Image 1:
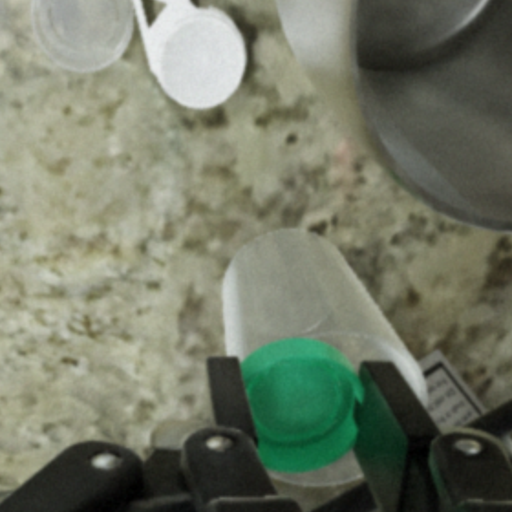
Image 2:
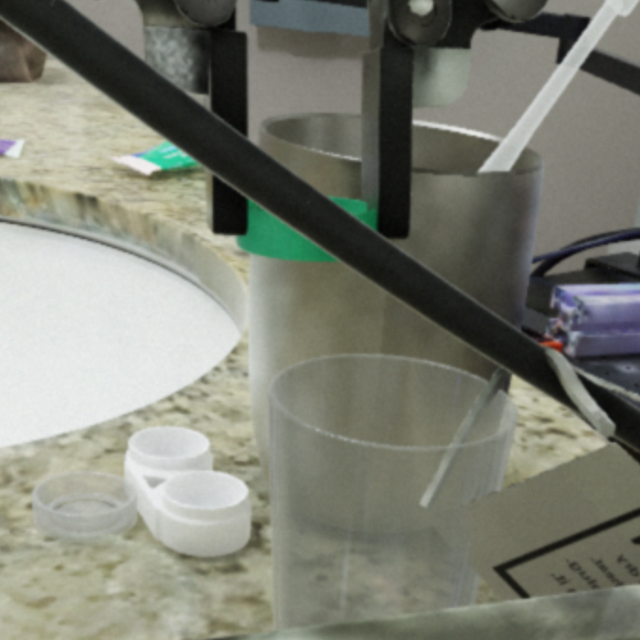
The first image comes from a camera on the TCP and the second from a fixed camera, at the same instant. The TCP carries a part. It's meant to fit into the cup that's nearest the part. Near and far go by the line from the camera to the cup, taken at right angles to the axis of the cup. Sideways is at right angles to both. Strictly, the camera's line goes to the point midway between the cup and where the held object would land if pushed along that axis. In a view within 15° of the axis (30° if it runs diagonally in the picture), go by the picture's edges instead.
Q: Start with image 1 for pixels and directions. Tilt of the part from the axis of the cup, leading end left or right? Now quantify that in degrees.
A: 0 degrees
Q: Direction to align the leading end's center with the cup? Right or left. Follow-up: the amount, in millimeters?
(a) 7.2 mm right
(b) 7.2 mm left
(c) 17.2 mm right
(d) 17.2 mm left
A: a
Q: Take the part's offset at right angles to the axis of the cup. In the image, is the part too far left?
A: Yes
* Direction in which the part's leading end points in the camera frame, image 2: [-0.06, 0.90, 0.43]
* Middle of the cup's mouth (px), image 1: (329, 414)
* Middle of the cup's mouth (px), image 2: (394, 397)
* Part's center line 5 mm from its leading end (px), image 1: (295, 406)
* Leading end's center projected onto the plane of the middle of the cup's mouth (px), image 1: (276, 340)
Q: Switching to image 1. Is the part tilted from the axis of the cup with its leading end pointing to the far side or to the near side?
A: Far side
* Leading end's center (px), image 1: (292, 395)
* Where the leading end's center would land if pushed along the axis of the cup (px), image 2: (301, 355)
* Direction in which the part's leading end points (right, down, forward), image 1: [0.02, -0.47, 0.88]
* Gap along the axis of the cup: 23.9 mm
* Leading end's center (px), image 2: (307, 249)
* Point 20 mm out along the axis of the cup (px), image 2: (404, 304)
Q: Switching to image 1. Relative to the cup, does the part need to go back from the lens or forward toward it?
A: Back from the lens, 27.9 mm.
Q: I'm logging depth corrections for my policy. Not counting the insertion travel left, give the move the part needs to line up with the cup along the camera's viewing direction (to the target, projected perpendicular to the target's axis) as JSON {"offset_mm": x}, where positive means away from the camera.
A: {"offset_mm": 27.9}
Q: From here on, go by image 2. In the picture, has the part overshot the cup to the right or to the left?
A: It has overshot to the left.
